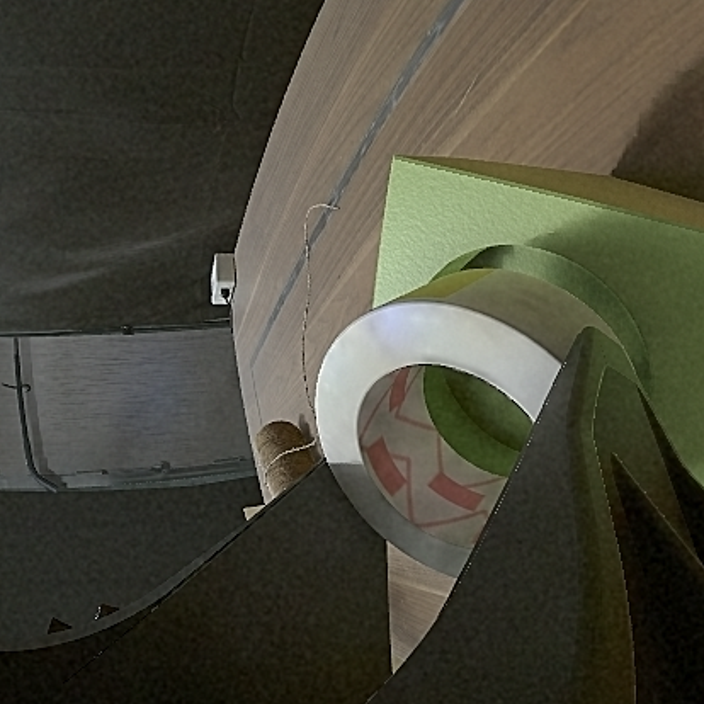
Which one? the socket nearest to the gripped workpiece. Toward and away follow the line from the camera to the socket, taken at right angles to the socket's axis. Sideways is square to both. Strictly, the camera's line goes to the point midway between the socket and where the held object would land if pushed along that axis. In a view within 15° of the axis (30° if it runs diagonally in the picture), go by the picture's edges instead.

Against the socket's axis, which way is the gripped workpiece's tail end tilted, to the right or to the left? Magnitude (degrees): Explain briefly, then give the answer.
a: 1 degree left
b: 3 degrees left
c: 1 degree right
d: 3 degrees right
Leading end at (502, 404)
20 mm back along its center line: (466, 445)
If it were straight, that would be at (462, 442)
The difference has a component of 5.3 px to the right
At about 4.88 px/mm, that's 5.3 / 4.88 = 1.1 mm
Its tail end leans asin(1.1 / 20) = 3° that way, so its leading end points to the left
Final answer: d

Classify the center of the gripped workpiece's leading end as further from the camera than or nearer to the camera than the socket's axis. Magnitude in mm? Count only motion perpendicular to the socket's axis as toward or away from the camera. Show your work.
Leading end at (502, 404), socket at (517, 377)
Gap along the axis ≈ 10.0 mm
Pushed straight in, it lands at (518, 388)
Its miss has a component of 7.7 px further from the camera
Scale that way ≈ 3.33 px/mm
Offset = 7.7 / 3.33 = 2.3 mm
Final answer: further, 2.3 mm

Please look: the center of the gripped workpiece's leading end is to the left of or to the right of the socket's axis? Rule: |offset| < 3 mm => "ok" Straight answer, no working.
ok

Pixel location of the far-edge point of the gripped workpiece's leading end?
(429, 470)

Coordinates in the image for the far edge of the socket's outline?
(445, 445)

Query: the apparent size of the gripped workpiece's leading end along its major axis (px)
276 px

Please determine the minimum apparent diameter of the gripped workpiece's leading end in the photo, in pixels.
228 px

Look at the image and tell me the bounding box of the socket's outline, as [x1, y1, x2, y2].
[406, 244, 651, 488]

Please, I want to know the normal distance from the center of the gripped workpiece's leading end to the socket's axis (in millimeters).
3.2 mm
